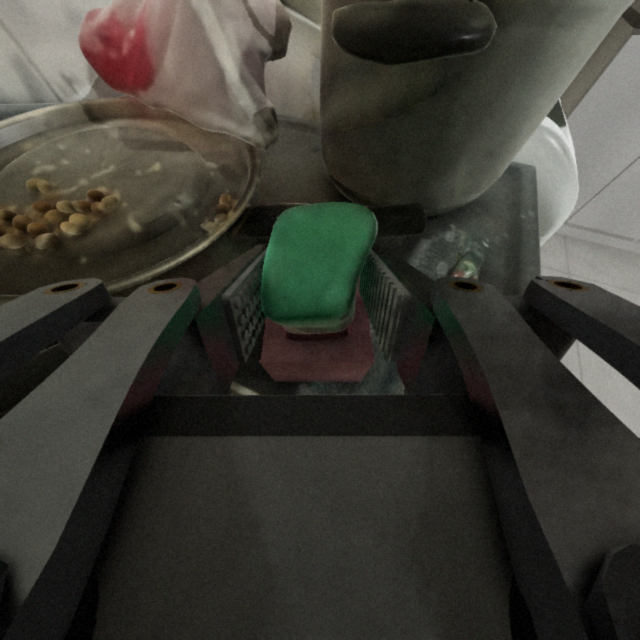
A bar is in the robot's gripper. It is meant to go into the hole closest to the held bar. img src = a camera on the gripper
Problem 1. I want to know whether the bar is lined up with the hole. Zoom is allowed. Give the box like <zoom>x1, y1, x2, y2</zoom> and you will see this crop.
<zoom>220, 130, 450, 360</zoom>
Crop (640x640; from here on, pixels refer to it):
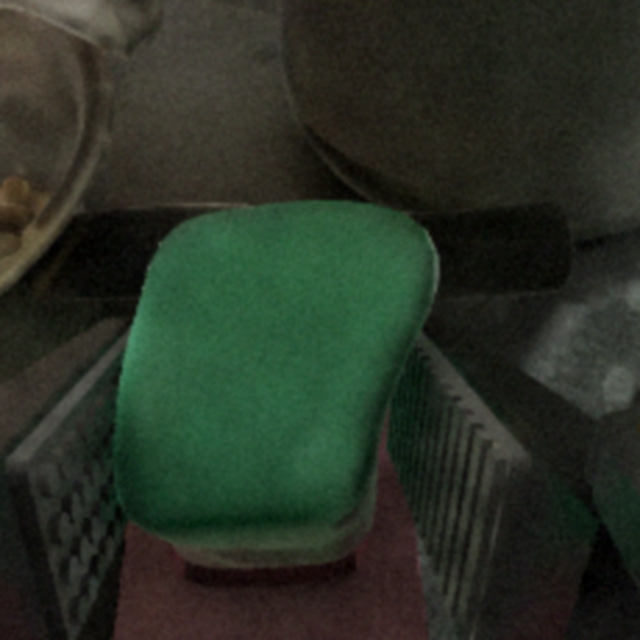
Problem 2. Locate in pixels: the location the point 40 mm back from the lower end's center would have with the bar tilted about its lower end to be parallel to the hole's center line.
x=269, y=266
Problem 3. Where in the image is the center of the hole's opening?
x=271, y=481
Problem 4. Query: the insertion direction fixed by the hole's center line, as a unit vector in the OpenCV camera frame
[0.00, 0.48, 0.88]
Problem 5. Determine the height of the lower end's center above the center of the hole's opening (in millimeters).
18.6 mm
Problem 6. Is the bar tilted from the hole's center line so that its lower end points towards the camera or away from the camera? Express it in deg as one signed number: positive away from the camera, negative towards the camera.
24
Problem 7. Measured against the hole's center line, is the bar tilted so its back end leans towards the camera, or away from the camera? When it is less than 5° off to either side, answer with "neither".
towards
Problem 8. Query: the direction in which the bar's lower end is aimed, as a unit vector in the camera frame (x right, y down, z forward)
[0.00, 0.09, 1.00]
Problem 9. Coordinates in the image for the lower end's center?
x=272, y=446
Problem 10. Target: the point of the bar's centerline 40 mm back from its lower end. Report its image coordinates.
x=269, y=374
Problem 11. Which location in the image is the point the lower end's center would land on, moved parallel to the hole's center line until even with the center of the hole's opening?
x=273, y=497
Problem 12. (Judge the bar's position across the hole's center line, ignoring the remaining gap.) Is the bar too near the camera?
Yes
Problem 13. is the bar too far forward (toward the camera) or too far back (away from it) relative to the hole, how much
too far forward, 4.2 mm
